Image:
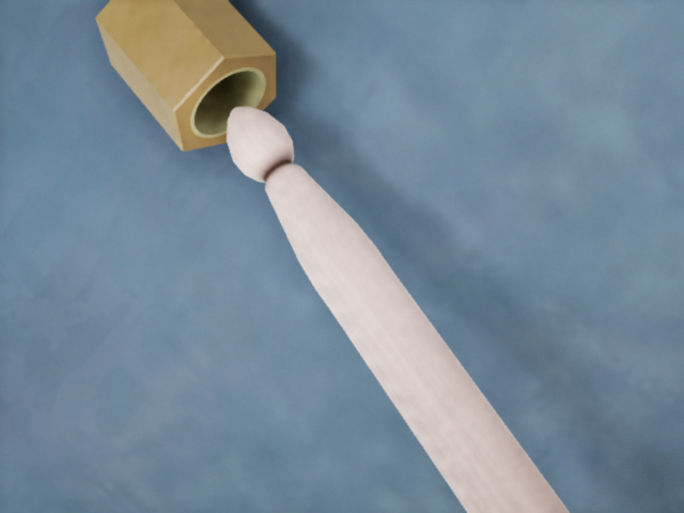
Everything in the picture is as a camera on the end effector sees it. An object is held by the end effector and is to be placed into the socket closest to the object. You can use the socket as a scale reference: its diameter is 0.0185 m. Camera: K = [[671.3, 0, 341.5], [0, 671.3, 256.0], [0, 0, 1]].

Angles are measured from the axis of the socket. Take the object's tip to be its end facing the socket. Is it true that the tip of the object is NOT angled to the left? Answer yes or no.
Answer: yes

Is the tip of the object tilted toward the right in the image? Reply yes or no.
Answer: yes

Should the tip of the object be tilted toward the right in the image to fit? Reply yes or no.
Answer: no

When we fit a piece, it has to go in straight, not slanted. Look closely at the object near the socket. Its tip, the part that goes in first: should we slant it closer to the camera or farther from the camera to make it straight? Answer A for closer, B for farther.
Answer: A

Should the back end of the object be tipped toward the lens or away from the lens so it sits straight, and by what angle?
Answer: Away from the lens, 4°

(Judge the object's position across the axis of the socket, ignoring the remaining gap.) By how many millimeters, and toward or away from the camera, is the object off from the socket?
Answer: 2 mm away from the camera.

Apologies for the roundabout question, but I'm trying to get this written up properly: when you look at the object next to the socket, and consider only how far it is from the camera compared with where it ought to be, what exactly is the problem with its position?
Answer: It's too far from the camera
